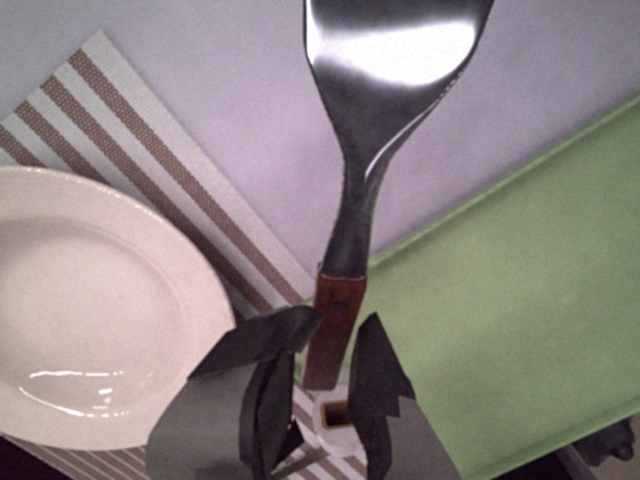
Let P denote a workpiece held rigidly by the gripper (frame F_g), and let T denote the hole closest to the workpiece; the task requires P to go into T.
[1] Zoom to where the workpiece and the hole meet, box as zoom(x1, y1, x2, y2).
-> zoom(240, 330, 390, 480)
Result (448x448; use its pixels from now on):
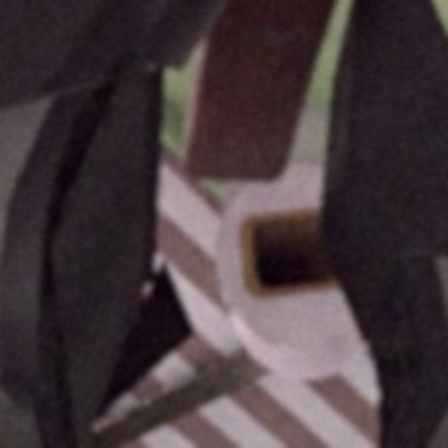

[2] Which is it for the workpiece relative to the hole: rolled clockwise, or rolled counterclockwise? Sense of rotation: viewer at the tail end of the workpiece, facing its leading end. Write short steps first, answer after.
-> Across its leading end, its midline runs from [191, 154] to [275, 158]
Matched to the hole, that would run from [191, 159] to [275, 153]
So it's rolled about 6° clockwise
Final answer: clockwise

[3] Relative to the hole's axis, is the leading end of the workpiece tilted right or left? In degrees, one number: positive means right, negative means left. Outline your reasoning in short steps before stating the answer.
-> Leading end at [233, 156]
50 mm back along its center line: [259, 35]
If it were straight, that would be at [205, 18]
The difference has a component of 53.5 px right
At about 8.19 px/mm, that's 53.5 / 8.19 = 6.5 mm
Its tail end leans asin(6.5 / 50) = 7° that way, so its leading end points left
Final answer: -7

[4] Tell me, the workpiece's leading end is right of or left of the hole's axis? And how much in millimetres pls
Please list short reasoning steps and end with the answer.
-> Leading end at [233, 156], hole at [301, 250]
Gap along the axis ≈ 66.2 mm
Pushed straight in, it lands at [255, 265]
Its miss has a component of 46.3 px left
Scale that way ≈ 4.85 px/mm
Offset = 46.3 / 4.85 = 9.5 mm
Final answer: 9.5 mm left

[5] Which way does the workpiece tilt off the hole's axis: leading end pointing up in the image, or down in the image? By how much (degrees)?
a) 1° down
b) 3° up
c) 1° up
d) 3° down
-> b

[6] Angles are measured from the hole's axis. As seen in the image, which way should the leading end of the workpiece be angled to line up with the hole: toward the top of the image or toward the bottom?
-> bottom

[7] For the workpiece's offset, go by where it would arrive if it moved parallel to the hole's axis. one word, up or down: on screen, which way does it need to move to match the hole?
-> up
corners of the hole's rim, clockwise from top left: [249, 222], [345, 211], [355, 279], [256, 291]
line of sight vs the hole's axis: 14°
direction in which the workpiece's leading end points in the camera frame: [-0.07, 0.61, 0.79]
